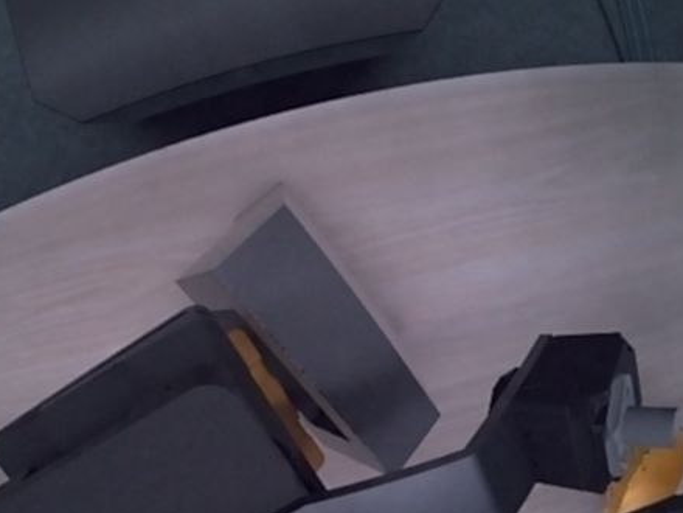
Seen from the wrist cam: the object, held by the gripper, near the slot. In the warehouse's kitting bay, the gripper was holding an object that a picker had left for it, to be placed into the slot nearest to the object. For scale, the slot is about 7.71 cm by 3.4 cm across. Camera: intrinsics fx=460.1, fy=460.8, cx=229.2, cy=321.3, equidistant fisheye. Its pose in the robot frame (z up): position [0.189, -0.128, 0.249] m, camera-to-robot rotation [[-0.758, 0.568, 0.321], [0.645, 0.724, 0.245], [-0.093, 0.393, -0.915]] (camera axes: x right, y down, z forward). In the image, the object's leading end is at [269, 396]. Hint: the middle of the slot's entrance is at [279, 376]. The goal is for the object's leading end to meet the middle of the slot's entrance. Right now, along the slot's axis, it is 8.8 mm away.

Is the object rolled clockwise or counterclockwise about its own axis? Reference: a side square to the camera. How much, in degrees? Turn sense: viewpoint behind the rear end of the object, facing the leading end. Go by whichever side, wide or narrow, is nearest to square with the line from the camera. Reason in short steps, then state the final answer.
Across its leading end, its midline runs from [225, 329] to [308, 455]
Square to the camera, that would run from [213, 339] to [326, 454]
So it's rolled about 24° clockwise
Answer: clockwise, 24 deg

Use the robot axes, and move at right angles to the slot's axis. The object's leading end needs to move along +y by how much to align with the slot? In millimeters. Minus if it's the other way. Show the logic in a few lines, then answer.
Move right ≈ -2.6 mm, along [-0.23, 0.91, 0.35]
Move farther from the camera ≈ -2.6 mm, along [0.50, 0.41, -0.76]
y: -2.6 × 0.91 + -2.6 × 0.41 = -3.4 mm
Answer: -3.4

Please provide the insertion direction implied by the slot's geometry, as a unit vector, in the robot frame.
[-0.83, 0.00, -0.55]

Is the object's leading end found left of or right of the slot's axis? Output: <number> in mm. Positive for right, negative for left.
2.6

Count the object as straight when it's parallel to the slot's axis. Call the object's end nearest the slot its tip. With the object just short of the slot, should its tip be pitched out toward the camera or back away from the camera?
Out toward the camera

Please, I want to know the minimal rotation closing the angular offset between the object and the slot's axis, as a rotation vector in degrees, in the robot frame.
[-5, 14, 8]
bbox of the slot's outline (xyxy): [207, 309, 352, 443]
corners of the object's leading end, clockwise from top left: [209, 333], [243, 325], [329, 458], [289, 452]
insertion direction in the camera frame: [0.68, -0.69, 0.24]
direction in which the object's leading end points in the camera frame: [0.68, -0.55, 0.48]
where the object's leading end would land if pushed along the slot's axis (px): [283, 381]
